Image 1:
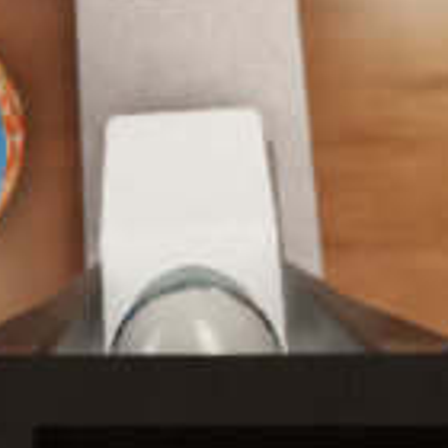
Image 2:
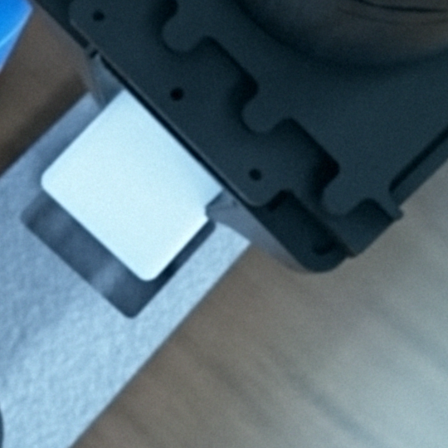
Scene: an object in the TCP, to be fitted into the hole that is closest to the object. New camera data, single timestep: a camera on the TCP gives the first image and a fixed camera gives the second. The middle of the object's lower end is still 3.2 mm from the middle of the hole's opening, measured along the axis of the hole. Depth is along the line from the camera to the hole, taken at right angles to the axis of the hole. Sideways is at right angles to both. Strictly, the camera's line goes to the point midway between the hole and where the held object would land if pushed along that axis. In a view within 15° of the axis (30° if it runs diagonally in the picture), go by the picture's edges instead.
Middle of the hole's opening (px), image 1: (202, 224)
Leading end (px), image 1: (187, 189)
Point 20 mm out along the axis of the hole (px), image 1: (202, 261)
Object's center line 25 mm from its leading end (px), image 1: (190, 240)
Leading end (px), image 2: (136, 186)
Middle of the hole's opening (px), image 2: (119, 221)
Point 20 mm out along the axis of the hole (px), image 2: (145, 188)
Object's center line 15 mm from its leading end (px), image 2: (154, 164)
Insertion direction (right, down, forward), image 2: [-0.26, 0.41, 0.87]
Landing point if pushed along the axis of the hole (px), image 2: (132, 191)
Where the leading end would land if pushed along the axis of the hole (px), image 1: (187, 184)
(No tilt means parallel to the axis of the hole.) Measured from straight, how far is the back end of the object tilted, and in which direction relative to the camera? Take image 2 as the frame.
5°, toward the camera
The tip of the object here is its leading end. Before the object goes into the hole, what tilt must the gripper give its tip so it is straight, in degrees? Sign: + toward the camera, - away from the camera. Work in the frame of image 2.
+5°
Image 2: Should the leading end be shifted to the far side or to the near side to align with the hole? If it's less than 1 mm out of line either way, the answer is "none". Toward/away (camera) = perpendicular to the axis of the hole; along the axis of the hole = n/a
Near side
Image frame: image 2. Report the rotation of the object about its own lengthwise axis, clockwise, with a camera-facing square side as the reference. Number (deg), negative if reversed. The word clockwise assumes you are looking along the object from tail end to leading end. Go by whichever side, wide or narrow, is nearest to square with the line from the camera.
3
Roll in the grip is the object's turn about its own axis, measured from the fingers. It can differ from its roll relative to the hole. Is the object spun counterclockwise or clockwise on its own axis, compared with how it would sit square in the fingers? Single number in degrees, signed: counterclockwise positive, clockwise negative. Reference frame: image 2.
3
